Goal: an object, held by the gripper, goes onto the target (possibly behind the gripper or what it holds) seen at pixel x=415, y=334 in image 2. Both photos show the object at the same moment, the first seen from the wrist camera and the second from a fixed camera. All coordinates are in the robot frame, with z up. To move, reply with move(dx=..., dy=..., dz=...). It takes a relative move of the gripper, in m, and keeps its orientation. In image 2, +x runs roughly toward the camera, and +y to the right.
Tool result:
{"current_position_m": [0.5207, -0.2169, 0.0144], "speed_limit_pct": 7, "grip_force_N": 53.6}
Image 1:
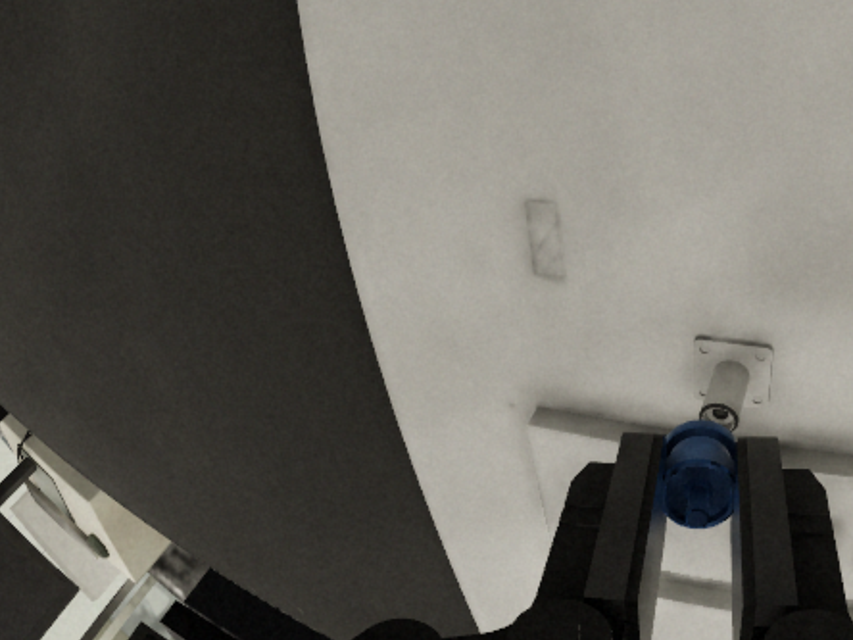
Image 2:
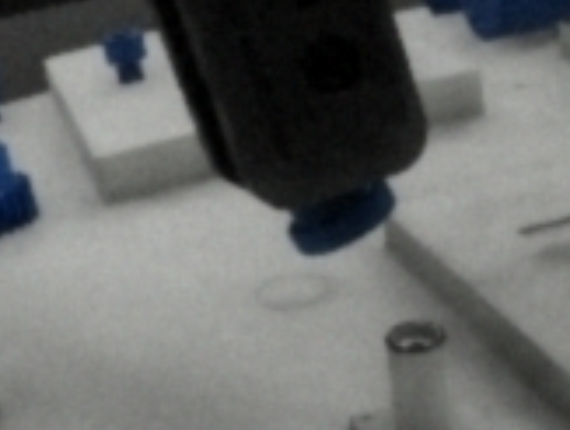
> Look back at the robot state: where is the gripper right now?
[0.5207, -0.2169, 0.0144]
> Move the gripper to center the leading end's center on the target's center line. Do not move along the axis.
move(dx=-0.0012, dy=0.0074, dz=0.0000)
